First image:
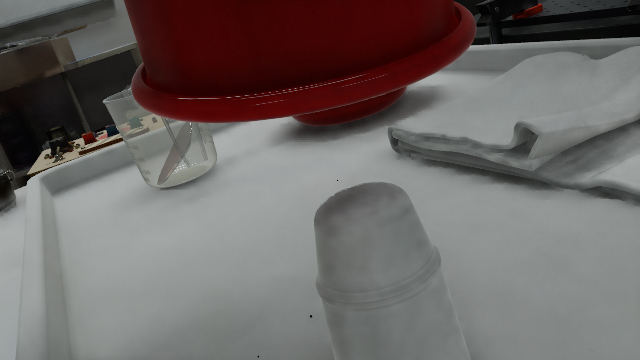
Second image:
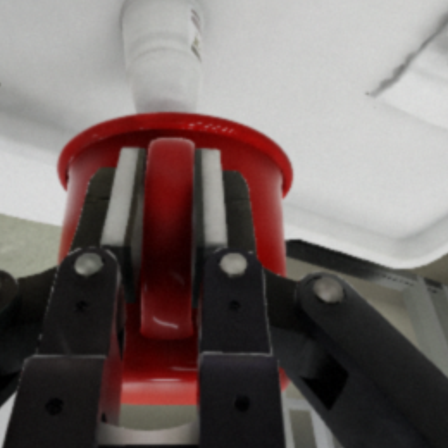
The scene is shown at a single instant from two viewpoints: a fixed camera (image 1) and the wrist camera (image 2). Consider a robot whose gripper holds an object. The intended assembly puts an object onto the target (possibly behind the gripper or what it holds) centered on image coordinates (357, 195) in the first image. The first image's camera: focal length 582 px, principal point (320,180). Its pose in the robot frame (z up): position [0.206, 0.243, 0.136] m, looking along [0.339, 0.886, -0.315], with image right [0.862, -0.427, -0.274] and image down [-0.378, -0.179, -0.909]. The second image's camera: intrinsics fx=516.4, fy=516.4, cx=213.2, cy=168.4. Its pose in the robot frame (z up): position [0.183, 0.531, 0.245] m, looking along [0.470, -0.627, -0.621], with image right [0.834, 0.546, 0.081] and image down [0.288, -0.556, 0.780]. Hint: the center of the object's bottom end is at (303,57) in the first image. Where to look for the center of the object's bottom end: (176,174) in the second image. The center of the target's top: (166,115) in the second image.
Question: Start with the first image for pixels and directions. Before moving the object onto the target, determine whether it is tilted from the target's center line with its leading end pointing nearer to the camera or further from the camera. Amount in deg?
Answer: further, 8.9°
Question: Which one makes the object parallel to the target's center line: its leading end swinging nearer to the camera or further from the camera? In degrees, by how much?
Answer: nearer, 8.9°
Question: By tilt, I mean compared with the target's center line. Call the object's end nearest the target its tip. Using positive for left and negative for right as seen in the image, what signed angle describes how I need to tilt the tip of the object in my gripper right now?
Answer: -5.4°
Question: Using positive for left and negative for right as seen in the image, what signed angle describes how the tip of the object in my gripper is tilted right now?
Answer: 5.4°
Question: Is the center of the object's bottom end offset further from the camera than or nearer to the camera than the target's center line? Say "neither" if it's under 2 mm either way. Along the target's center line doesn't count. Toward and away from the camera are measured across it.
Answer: further
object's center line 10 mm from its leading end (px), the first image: (296,21)
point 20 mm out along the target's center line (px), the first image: (338,129)
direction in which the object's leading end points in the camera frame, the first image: [0.17, 0.87, 0.46]
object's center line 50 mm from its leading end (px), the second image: (171,299)
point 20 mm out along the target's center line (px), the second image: (167,147)
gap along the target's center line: 40 mm
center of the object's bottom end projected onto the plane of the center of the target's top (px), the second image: (173,103)
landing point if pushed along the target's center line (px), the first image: (342,191)
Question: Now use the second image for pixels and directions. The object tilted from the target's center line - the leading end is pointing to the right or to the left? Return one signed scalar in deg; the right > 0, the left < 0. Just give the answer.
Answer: 4.1
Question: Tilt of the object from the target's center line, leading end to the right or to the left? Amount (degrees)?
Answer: right, 4.1°
